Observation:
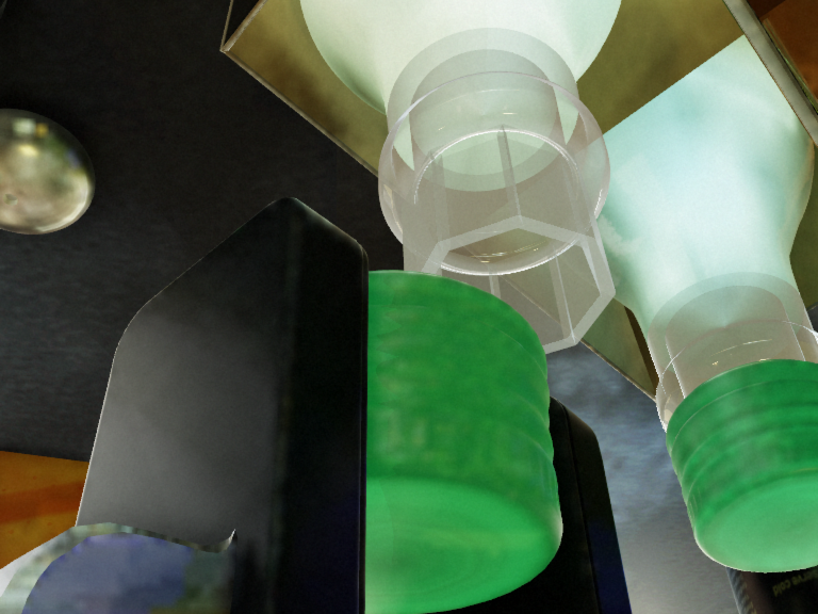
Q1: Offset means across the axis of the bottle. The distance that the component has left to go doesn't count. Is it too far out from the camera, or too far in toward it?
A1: Too far in toward the camera, 5.6 mm.
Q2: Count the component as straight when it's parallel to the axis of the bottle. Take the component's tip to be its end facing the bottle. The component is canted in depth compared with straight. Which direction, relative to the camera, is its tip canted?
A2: Toward the camera
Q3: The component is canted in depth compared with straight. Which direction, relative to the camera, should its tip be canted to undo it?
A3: Away from the camera
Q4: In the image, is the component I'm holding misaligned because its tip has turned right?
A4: Yes
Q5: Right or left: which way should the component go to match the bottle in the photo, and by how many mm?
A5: Right, 11.2 mm
